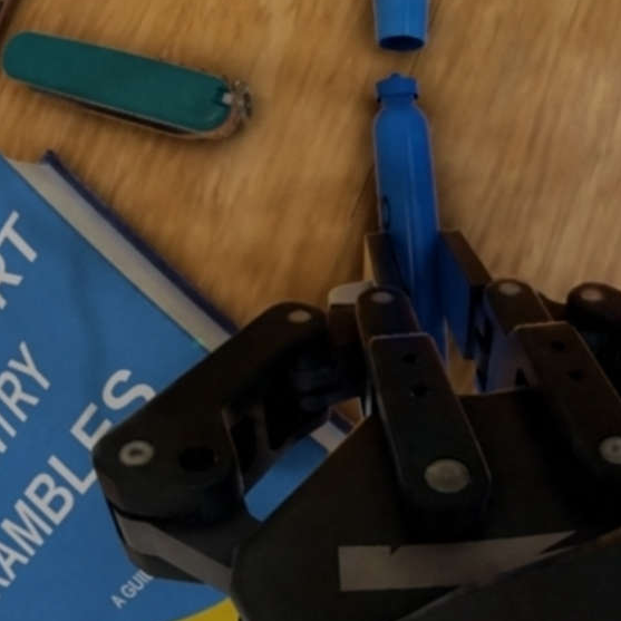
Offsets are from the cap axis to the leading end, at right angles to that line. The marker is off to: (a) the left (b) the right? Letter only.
a
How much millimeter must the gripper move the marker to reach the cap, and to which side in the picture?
2.1 mm to the right
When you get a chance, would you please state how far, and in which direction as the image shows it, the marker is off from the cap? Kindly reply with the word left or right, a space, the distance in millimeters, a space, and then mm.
left 2.1 mm
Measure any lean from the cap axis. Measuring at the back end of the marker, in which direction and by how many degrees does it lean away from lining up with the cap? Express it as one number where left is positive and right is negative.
-6°
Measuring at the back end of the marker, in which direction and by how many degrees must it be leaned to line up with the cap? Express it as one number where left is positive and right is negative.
+6°
